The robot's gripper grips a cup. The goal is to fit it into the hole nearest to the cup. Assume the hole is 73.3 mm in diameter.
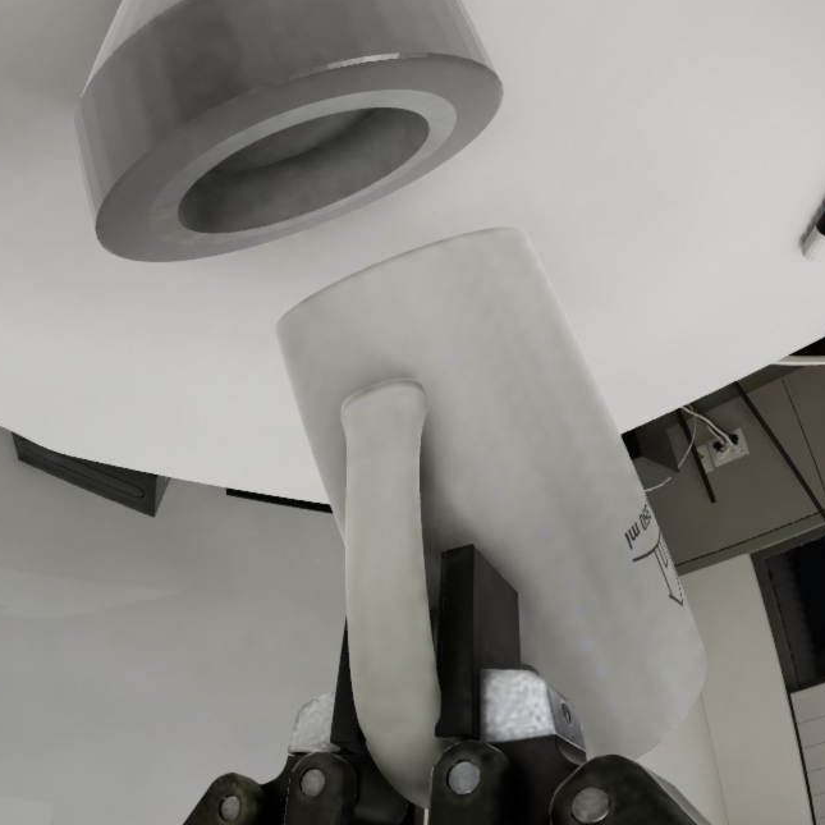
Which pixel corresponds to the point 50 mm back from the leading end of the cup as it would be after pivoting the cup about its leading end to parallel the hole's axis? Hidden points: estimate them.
(469, 457)
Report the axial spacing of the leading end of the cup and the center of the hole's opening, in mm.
37.1 mm
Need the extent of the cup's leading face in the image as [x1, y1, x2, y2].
[272, 224, 523, 330]
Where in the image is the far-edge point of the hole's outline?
(321, 207)
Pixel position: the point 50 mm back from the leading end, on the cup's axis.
(470, 458)
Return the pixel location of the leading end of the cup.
(399, 280)
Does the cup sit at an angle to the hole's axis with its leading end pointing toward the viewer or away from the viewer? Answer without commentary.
Away
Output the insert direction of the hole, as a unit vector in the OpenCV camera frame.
[-0.37, -0.93, -0.03]
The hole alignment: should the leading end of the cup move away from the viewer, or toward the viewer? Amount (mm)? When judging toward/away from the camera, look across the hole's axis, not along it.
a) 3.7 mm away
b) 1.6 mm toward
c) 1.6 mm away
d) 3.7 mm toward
a
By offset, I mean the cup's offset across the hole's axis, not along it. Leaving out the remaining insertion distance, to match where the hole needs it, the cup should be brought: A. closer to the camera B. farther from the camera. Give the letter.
B
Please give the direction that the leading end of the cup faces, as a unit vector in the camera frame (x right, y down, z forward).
[-0.37, -0.93, 0.01]
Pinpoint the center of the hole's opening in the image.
(305, 176)
